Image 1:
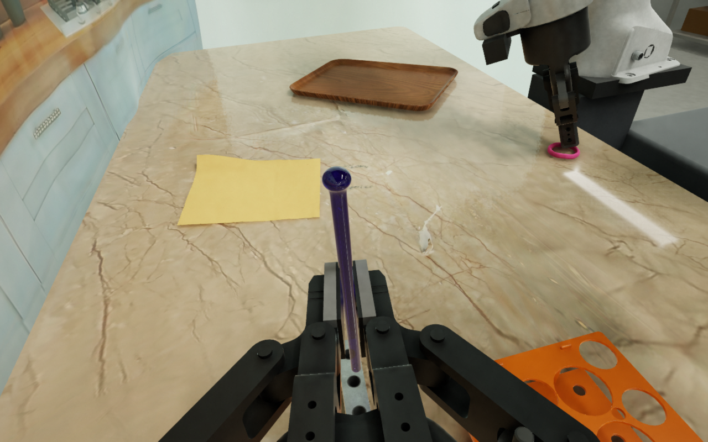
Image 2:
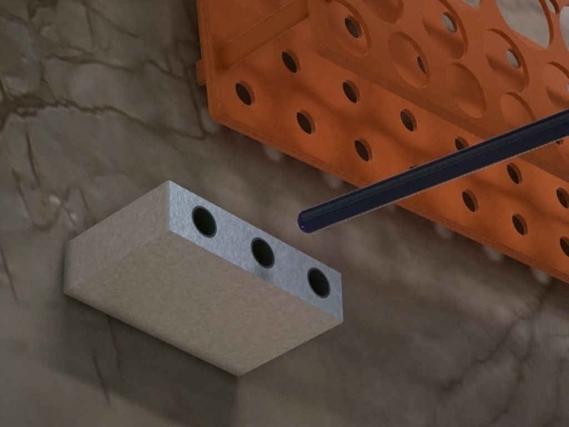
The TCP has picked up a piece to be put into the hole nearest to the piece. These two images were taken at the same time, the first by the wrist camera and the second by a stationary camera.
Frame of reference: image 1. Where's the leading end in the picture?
[356, 369]

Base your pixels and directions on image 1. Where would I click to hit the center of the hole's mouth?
[354, 381]

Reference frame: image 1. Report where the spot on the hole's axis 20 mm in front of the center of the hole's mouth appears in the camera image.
[352, 363]

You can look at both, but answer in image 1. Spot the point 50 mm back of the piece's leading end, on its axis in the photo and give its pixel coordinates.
[352, 330]

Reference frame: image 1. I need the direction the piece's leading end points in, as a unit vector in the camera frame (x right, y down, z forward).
[0.05, 0.68, 0.73]

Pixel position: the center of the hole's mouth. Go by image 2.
[262, 253]

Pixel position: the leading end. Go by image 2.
[298, 225]

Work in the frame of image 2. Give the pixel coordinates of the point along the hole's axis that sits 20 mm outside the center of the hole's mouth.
[319, 221]

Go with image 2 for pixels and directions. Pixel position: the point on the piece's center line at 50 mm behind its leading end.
[469, 160]

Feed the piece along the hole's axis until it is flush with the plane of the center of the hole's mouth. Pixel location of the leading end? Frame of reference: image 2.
[262, 245]

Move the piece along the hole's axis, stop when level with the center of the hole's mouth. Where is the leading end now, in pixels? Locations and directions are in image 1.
[357, 380]

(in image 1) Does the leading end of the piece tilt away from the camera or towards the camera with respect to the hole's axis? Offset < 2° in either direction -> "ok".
Away

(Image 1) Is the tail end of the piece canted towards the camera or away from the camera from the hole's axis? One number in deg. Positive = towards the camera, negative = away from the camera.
10

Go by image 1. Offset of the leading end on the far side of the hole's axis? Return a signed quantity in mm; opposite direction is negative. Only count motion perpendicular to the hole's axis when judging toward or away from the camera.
0

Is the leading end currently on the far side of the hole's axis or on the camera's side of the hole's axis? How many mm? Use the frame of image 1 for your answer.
0 mm

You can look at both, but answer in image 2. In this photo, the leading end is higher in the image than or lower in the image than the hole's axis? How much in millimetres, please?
Higher, 2 mm

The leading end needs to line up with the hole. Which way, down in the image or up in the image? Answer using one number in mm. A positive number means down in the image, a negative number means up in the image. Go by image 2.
2
